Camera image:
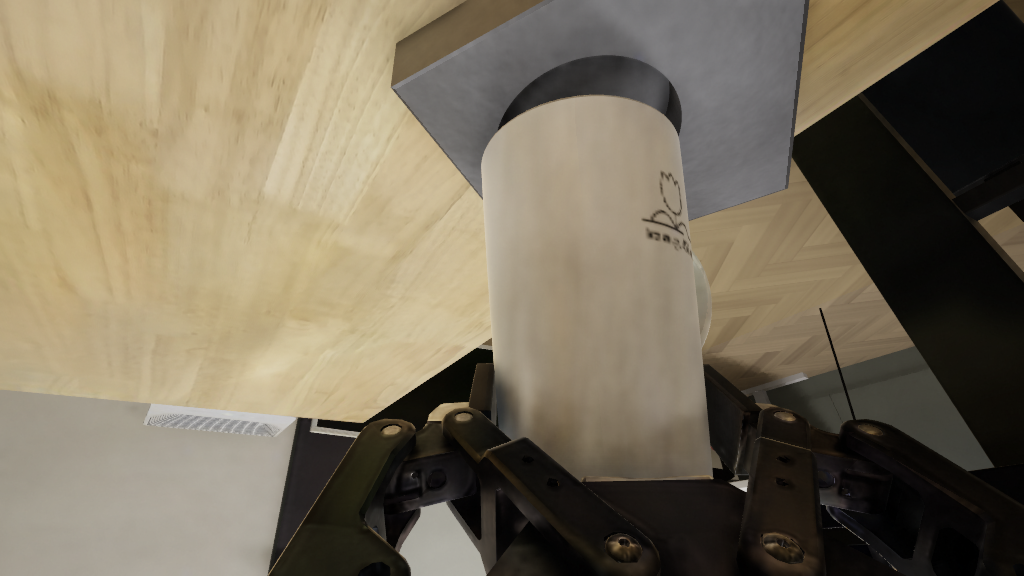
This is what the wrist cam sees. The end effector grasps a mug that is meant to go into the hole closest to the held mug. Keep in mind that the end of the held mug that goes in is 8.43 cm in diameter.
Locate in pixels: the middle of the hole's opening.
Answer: [586, 146]

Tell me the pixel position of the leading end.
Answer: [576, 166]

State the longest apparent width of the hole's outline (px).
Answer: 193 px

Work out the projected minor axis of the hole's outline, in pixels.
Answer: 145 px

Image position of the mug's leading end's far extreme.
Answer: [590, 211]

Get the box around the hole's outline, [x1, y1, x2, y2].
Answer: [495, 55, 681, 209]

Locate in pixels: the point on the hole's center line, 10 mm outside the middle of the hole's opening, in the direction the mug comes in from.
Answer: [589, 161]

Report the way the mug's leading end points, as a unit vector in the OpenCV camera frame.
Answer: [-0.02, -0.94, 0.33]

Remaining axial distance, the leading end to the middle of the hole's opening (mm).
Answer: 19.3 mm

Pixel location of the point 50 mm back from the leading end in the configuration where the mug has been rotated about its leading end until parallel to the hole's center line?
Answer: [597, 258]

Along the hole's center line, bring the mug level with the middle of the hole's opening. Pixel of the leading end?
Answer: [570, 137]

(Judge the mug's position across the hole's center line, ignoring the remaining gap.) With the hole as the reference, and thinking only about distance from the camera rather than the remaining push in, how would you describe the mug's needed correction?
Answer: Further from the camera

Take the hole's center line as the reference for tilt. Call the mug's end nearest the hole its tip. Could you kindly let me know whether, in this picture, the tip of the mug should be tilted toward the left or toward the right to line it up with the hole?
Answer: The tip should be tilted toward the left.

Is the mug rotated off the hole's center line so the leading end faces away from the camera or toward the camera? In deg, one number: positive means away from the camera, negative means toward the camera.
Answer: -11

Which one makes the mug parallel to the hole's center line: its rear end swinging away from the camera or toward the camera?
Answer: toward
